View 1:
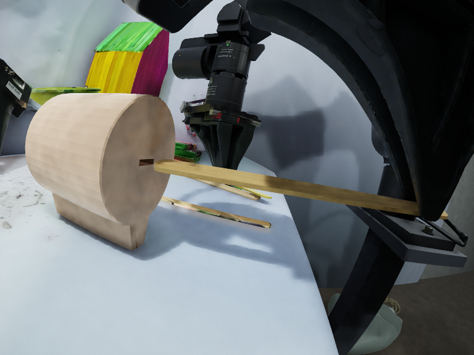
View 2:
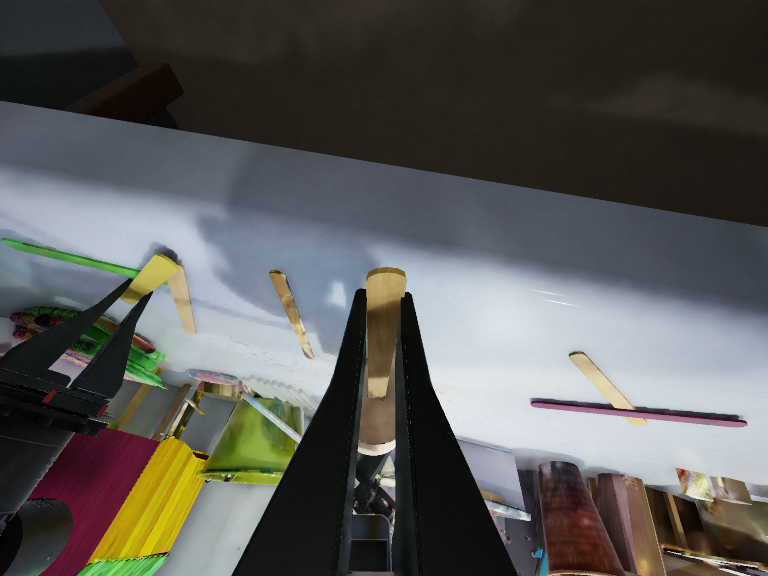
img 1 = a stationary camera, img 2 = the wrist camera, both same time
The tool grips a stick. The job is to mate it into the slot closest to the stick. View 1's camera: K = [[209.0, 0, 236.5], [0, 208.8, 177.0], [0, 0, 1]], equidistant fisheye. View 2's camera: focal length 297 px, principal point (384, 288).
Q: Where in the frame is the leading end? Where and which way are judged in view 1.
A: (156, 163)
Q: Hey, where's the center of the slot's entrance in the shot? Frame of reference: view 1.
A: (146, 162)
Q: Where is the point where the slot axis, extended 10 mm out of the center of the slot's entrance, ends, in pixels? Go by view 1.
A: (166, 166)
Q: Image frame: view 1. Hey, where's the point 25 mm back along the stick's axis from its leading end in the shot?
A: (213, 173)
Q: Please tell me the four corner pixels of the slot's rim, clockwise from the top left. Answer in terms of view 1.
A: (139, 159), (154, 158), (153, 164), (138, 166)
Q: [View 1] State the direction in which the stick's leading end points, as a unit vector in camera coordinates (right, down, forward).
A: [-0.98, -0.17, 0.12]
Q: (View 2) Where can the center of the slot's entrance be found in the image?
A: (376, 396)
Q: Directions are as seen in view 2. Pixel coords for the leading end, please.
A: (376, 395)
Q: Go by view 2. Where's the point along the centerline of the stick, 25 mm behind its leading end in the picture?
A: (377, 385)
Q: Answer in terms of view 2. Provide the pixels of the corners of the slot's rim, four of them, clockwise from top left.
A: (368, 392), (385, 397), (384, 401), (367, 396)
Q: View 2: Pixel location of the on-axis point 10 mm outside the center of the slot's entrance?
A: (376, 392)
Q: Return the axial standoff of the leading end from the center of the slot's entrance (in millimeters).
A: 5.1
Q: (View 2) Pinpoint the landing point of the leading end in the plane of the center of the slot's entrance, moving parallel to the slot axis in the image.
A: (376, 397)
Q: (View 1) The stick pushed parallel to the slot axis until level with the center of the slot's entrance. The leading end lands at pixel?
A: (146, 161)
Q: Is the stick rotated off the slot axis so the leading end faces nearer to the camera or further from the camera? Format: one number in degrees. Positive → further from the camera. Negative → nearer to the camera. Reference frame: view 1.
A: 0
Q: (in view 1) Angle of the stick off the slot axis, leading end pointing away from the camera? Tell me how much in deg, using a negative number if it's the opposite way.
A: 0
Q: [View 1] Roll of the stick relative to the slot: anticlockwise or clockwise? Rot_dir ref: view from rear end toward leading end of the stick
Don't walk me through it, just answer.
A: Anticlockwise
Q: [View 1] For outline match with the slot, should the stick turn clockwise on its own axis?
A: Yes
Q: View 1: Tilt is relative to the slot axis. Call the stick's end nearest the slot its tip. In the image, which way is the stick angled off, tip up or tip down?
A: Tip down
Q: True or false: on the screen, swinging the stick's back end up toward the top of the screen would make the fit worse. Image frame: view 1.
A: True
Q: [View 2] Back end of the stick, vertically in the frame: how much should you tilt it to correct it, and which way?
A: 3°, up
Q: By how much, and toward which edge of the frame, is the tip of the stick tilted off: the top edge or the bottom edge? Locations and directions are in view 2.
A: 3° toward the top edge
